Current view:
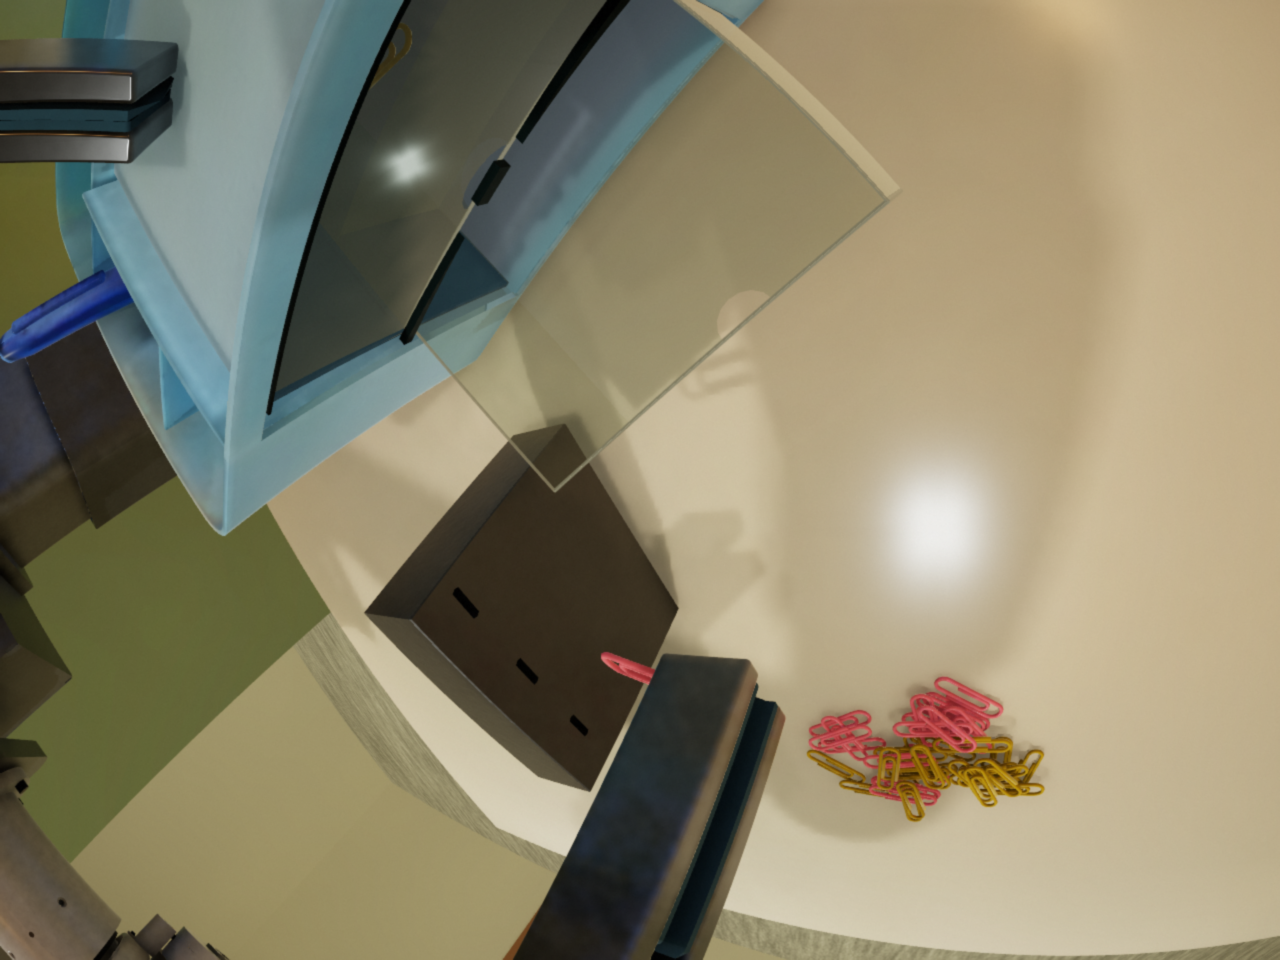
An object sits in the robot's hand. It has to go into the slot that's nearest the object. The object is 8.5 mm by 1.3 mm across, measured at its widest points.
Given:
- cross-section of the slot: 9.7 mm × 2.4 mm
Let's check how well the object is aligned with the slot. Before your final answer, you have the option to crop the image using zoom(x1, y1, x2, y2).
zoom(480, 560, 680, 760)
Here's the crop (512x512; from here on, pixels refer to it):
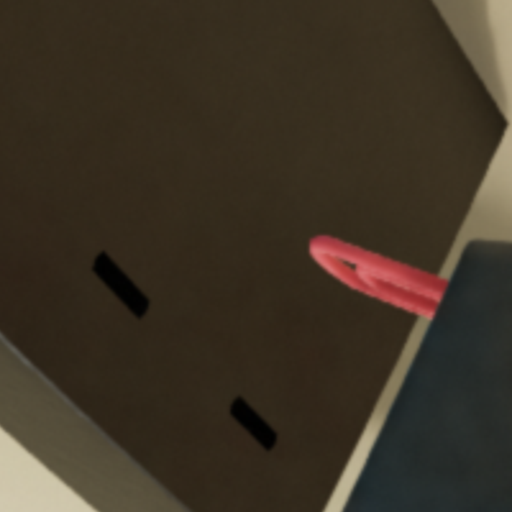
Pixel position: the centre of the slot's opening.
[121, 285]
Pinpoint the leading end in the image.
[317, 253]
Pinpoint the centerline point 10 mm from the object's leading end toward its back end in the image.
[392, 282]
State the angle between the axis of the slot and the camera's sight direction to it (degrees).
44°
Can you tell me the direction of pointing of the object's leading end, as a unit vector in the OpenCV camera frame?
[-0.71, -0.05, 0.70]
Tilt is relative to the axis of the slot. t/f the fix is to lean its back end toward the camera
false
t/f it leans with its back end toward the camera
true
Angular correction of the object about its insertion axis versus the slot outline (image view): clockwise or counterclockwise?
clockwise
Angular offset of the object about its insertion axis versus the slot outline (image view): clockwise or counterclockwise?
counterclockwise
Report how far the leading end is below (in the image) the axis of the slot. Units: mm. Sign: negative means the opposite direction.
-6
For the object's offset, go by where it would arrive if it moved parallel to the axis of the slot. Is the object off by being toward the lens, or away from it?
Away from the lens, 1 mm.
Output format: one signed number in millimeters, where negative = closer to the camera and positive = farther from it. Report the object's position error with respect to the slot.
1
